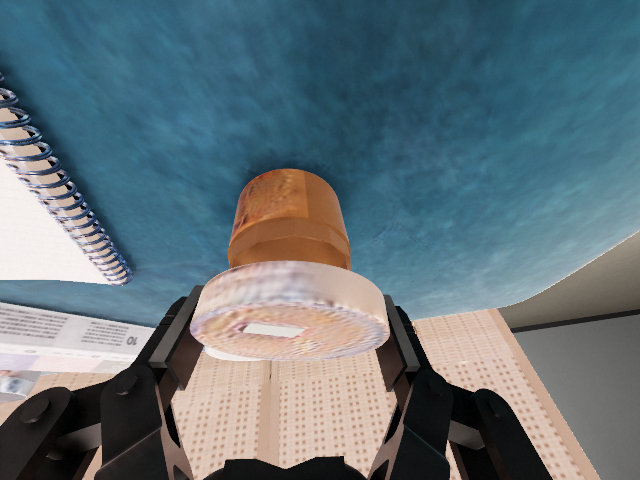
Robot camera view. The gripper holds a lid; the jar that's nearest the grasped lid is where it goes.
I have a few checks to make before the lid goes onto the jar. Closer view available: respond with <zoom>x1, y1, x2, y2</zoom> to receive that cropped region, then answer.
<zoom>170, 130, 430, 390</zoom>
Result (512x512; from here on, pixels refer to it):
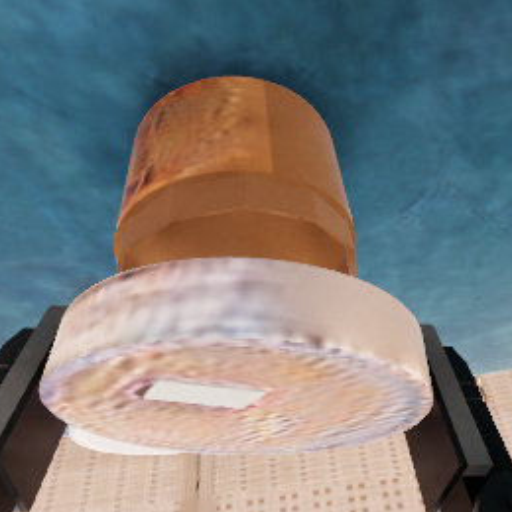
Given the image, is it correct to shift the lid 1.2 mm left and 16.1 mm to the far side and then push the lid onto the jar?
Not yet. Swing the lid's tail end 6° right, pivoting on its leading end. Then make that move, and guide it straight on.
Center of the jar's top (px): [240, 287]
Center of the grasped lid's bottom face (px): [247, 352]
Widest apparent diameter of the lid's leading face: 358 px
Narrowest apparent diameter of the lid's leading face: 148 px
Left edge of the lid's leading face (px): [72, 348]
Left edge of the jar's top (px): [114, 294]
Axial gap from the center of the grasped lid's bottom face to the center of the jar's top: 28.8 mm
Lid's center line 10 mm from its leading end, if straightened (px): [249, 394]
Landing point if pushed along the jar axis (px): [243, 257]
